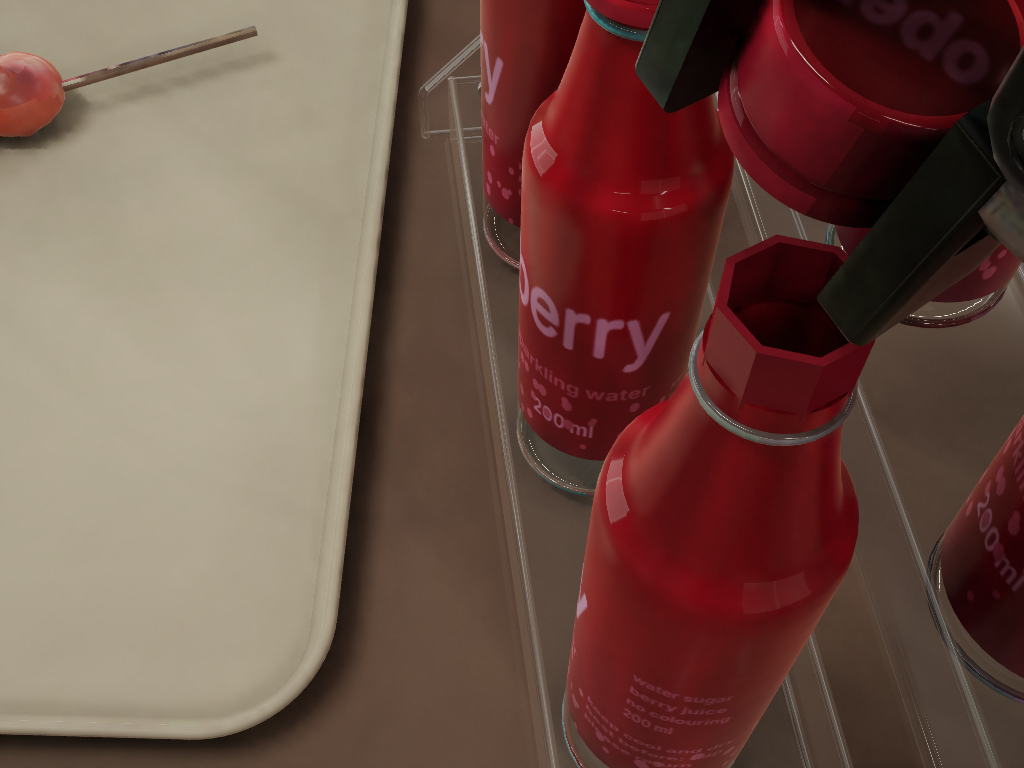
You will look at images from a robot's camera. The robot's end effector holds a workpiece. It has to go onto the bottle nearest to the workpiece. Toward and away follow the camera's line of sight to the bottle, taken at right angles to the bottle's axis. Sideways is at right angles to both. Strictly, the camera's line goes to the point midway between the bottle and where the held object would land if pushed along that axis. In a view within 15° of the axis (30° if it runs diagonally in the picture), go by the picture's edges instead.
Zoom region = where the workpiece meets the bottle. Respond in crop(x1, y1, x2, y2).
crop(434, 0, 1024, 590)
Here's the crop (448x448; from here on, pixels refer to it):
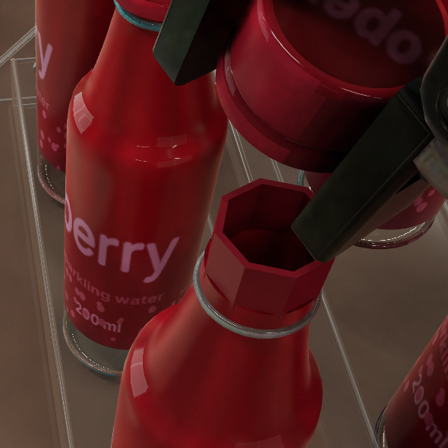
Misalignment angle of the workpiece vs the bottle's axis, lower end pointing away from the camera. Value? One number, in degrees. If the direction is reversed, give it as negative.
8
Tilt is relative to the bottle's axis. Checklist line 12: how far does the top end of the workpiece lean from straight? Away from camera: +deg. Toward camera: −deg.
-8°
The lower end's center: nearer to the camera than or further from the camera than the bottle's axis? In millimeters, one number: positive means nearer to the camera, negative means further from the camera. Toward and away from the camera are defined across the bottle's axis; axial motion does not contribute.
3
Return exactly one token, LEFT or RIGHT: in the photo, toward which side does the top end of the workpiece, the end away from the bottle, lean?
RIGHT
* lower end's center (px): (308, 90)
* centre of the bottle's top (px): (277, 226)
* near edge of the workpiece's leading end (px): (280, 163)
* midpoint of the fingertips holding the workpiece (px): (281, 121)
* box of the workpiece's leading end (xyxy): [215, 14, 398, 173]
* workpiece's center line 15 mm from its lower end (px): (351, 25)
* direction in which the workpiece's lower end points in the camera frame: [-0.14, 0.39, 0.91]
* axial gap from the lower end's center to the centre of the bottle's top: 36 mm
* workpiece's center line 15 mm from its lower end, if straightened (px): (334, 9)
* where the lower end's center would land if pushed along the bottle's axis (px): (261, 236)
